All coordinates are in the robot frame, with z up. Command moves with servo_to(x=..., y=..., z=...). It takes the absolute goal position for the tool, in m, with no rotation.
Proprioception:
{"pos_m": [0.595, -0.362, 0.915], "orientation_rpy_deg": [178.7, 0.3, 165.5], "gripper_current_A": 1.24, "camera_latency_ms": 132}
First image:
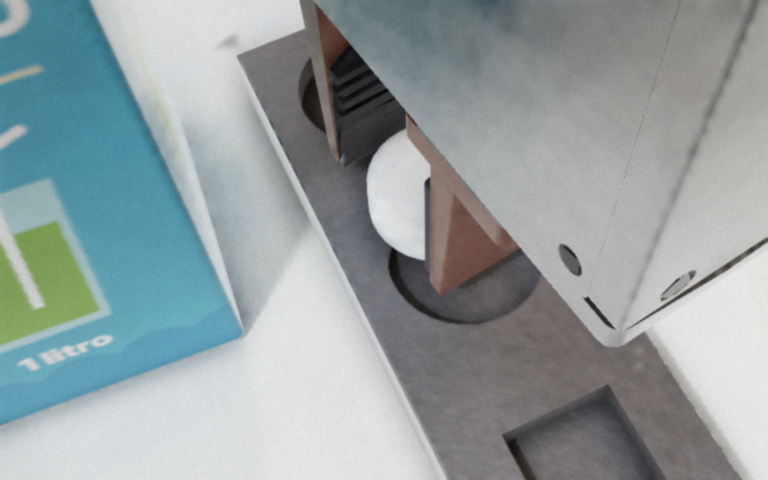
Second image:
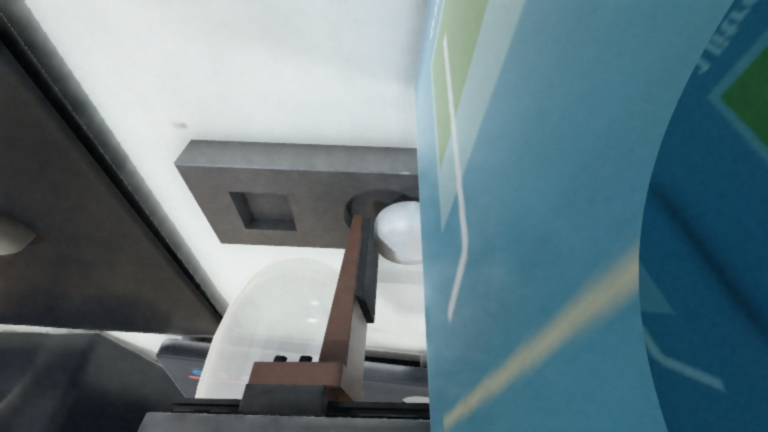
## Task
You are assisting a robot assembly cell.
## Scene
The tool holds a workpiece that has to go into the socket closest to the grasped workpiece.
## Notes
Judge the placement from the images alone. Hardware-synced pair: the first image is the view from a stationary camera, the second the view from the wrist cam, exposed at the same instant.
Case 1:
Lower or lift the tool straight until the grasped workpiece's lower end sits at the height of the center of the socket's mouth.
servo_to(x=0.595, y=-0.362, z=0.910)
